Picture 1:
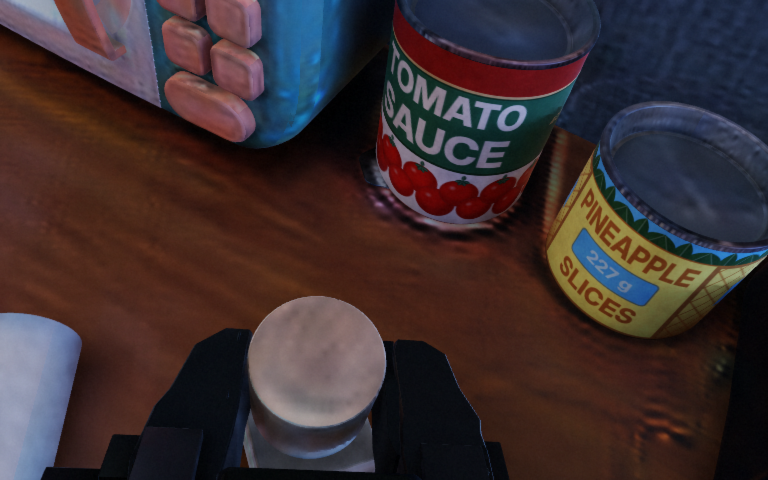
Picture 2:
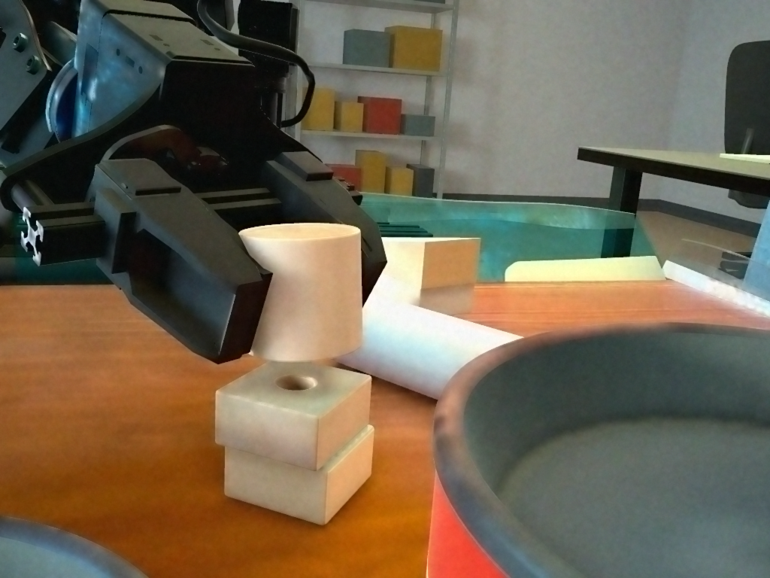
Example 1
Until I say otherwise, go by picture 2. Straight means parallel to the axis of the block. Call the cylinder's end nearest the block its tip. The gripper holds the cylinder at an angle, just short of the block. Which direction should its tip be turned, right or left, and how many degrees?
Left, 4 degrees

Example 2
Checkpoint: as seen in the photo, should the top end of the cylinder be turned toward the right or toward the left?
right

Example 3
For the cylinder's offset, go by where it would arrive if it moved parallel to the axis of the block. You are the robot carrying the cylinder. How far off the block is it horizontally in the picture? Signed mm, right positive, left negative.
+1 mm

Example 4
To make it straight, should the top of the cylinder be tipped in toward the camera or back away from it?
It should be tipped 3 degrees in toward the camera.

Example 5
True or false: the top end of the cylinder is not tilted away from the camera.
False

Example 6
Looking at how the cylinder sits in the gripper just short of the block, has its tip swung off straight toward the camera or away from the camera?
Its tip has swung 3° toward the camera.

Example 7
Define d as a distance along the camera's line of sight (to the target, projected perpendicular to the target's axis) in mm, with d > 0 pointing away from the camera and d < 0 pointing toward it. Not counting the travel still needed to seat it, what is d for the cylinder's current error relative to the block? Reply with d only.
-1

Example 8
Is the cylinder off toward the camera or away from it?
toward

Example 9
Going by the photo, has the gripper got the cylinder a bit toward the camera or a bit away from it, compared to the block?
A bit toward the camera, 1 mm.
